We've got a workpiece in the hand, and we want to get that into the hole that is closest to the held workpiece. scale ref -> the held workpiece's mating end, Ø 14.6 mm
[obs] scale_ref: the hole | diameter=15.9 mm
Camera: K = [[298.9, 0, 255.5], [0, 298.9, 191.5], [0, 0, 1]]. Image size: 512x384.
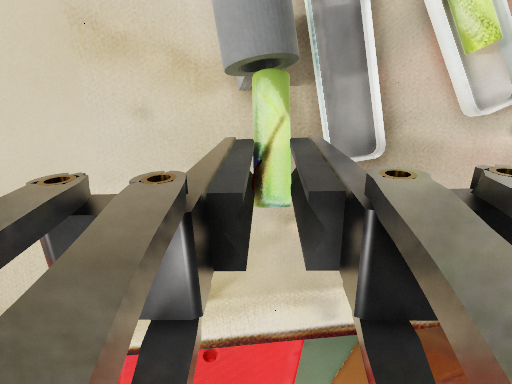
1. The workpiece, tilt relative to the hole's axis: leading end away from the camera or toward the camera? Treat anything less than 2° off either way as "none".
Away

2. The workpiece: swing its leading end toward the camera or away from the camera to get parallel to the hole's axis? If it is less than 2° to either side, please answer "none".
Toward

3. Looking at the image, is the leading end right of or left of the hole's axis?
Right

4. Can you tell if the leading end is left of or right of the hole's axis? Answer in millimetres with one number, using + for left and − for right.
-3.1

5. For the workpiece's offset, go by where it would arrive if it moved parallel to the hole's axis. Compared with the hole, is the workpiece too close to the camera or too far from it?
Too far

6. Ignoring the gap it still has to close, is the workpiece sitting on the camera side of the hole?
No

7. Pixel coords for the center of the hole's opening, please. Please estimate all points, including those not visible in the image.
[261, 65]

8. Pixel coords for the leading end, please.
[270, 75]

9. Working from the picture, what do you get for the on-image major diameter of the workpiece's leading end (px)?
37 px

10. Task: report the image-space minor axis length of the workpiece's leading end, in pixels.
15 px

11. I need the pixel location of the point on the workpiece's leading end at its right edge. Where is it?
[289, 74]

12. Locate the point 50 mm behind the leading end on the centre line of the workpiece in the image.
[272, 202]

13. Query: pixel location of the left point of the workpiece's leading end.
[252, 76]

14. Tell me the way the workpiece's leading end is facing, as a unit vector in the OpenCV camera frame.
[-0.01, -1.00, 0.02]

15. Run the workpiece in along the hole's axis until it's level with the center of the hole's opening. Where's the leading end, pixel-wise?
[269, 67]
